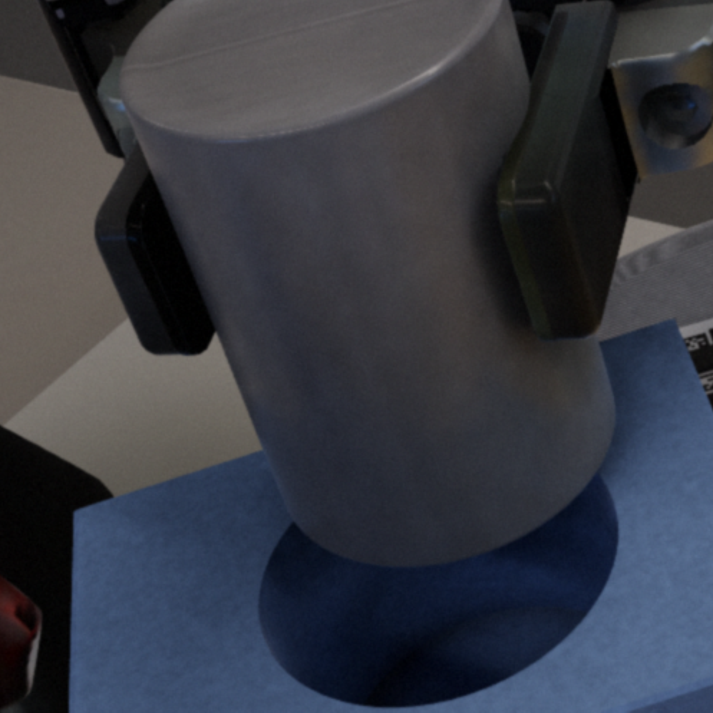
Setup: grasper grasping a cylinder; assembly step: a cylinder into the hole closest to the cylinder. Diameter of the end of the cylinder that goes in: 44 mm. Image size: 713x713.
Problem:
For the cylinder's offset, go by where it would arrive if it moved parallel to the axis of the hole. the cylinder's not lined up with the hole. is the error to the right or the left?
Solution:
to the right

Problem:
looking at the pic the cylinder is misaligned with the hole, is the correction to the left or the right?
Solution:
to the left

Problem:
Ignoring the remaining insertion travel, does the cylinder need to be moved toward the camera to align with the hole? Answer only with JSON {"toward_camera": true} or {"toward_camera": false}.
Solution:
{"toward_camera": true}

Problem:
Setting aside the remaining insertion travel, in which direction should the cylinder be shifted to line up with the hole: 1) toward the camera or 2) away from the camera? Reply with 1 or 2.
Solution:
1
